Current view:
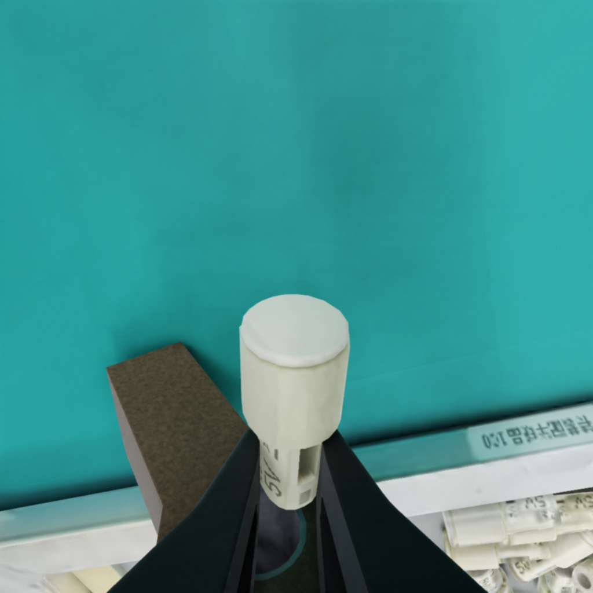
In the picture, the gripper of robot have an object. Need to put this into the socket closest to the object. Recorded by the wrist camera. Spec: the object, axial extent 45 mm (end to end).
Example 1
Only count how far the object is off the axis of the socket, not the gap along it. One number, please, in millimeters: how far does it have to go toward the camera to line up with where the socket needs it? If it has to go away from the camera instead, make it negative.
-2.2 mm
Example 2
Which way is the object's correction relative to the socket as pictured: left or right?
Left
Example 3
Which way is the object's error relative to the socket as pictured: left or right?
Right
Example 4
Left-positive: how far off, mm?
-7.7 mm
